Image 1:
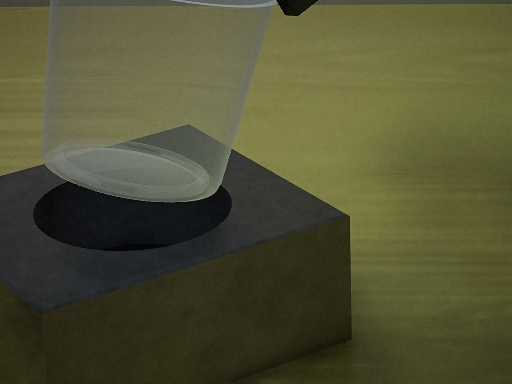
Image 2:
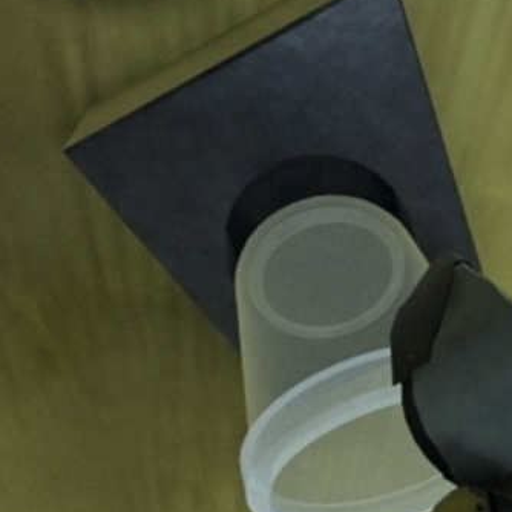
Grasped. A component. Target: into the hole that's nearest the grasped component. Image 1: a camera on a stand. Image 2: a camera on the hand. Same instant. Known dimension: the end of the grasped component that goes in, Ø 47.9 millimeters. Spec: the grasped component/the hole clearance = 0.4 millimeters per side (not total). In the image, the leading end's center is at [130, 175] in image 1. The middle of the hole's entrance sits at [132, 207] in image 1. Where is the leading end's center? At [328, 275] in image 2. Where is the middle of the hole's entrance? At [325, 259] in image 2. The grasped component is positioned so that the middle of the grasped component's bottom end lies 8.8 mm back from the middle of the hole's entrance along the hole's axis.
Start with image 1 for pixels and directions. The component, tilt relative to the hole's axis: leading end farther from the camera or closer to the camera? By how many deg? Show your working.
If it were straight, the component would be seen about 66° from end-on
It's seen about 73° from end-on
Its tail end leans 73 - 66 = 7° farther from the camera, so its leading end points closer to the camera
Final answer: closer, 7°
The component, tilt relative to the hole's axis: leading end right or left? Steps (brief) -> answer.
Leading end at [130, 175]
30 mm back along its center line: [151, 56]
If it were straight, that would be at [122, 58]
The difference has a component of 29.0 px right
At about 4.22 px/mm, that's 29.0 / 4.22 = 6.9 mm
Its tail end leans asin(6.9 / 30) = 13° that way, so its leading end points left
Final answer: left
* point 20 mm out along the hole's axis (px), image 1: [127, 131]
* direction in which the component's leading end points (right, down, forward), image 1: [-0.19, 0.94, 0.28]
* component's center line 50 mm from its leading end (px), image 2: [387, 441]
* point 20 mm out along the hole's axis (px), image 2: [336, 298]
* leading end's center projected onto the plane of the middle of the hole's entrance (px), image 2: [323, 258]
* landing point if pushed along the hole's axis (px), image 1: [132, 207]
